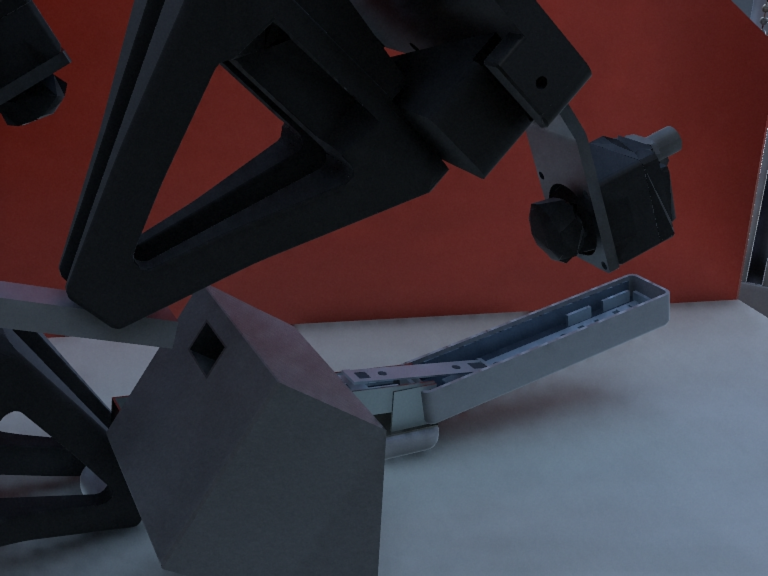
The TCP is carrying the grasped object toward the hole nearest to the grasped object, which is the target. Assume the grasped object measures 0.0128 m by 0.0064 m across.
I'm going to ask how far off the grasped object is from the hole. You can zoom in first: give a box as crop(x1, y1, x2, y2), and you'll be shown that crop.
crop(0, 70, 390, 460)
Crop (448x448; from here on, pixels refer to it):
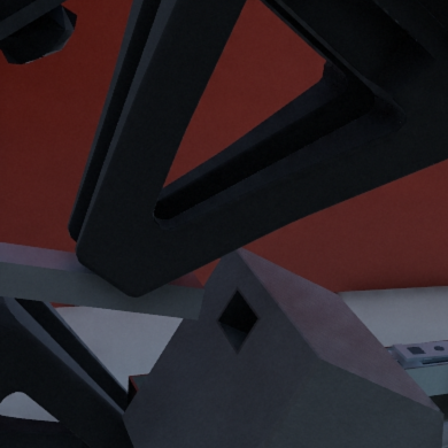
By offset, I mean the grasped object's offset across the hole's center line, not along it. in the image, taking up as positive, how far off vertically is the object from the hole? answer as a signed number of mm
+1.1 mm
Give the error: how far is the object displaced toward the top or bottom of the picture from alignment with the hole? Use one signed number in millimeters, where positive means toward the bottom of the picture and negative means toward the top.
-1.1 mm
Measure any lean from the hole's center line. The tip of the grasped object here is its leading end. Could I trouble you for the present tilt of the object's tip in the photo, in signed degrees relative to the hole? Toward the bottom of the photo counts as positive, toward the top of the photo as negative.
-16°
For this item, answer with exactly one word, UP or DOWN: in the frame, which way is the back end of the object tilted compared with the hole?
DOWN
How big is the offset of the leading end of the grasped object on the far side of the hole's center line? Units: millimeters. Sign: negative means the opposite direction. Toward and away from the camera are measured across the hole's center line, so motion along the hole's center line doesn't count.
-2.2
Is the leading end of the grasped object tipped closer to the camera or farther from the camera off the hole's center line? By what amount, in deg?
9° closer
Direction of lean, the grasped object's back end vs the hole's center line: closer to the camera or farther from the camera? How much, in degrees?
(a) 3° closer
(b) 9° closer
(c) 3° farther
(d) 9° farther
d
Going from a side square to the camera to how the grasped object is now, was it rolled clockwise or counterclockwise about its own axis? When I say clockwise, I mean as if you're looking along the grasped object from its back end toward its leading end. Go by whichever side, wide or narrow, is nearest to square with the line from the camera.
clockwise
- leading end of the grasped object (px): x=194, y=294
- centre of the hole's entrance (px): x=237, y=319
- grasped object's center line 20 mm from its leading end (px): x=92, y=280
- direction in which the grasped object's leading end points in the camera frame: [0.88, 0.15, 0.45]
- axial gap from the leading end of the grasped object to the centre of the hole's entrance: 12.1 mm
